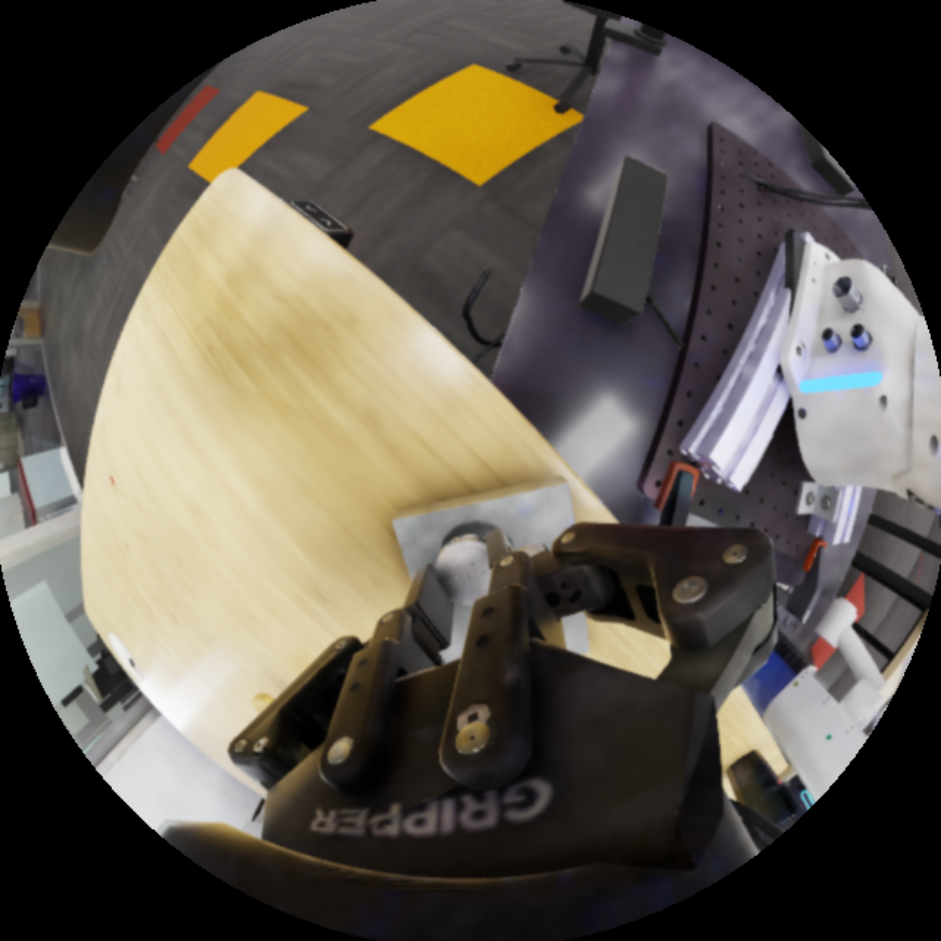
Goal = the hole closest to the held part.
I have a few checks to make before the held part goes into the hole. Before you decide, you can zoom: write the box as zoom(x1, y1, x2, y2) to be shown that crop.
zoom(380, 470, 550, 640)
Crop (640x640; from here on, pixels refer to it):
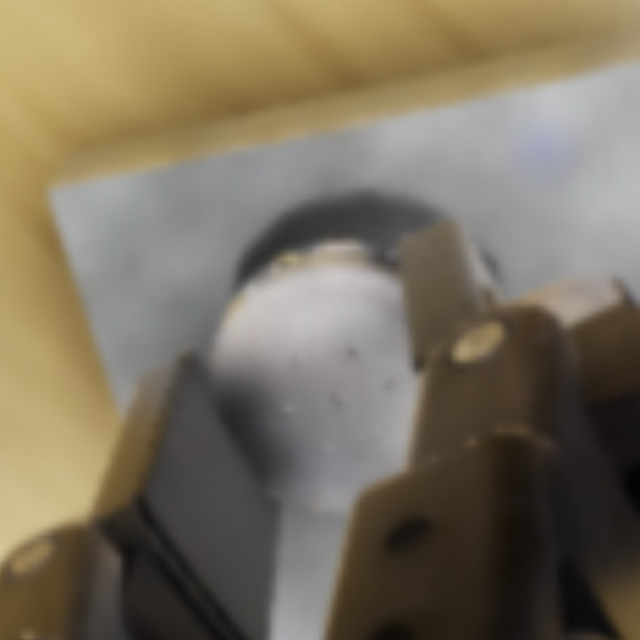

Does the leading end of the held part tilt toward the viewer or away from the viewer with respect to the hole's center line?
away

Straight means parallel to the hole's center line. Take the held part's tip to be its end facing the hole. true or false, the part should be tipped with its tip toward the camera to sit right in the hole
true

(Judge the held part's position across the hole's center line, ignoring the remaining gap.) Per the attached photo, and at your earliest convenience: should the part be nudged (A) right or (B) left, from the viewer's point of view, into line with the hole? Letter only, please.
A

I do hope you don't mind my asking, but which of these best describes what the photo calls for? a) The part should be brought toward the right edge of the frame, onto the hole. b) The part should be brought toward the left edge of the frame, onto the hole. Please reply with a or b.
a

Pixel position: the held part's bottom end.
[345, 366]

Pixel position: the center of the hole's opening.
[366, 325]

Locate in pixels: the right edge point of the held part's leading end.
[474, 382]

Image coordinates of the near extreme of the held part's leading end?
[361, 241]

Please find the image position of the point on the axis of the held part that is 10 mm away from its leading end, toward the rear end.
[340, 396]

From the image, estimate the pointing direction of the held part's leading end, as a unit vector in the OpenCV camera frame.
[0.05, -0.05, 1.00]

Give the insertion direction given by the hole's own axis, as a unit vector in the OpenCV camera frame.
[0.07, -0.19, 0.98]

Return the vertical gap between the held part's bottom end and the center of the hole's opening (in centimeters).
1.18 cm

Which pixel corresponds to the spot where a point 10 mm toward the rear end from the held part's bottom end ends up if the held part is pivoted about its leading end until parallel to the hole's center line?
[339, 408]
